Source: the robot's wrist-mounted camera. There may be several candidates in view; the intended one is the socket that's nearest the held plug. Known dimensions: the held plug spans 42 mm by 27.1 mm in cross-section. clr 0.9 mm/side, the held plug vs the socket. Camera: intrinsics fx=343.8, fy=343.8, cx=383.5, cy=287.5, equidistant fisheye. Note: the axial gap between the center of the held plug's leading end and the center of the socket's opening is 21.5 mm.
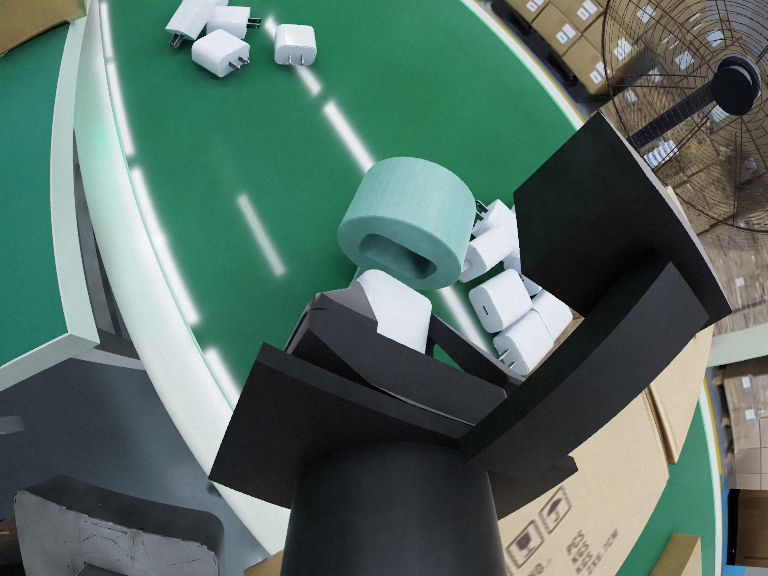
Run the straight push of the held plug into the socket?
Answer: No. Tilt the held plug's back end 4.7° left and 16.4° to the far side, pivoting on its leading end. Turn it 7.2° counterclockwise, as seen from its back end. Shift the held plug 4 mm left and 2 mm to the near side. Then guide it straight in.
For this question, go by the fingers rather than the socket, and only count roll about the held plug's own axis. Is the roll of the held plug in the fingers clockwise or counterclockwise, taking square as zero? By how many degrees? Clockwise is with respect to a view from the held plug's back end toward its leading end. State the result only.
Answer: 5.2° clockwise
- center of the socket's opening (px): (397, 258)
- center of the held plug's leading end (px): (391, 296)
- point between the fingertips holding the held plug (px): (389, 307)
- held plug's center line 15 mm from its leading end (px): (386, 318)
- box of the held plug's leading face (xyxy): [352, 268, 431, 319]
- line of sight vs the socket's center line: 62.0°
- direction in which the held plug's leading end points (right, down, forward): [0.20, -0.75, 0.63]
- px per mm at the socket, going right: 1.8
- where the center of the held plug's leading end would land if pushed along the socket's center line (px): (403, 262)
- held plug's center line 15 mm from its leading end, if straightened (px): (382, 321)
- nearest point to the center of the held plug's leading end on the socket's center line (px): (384, 292)
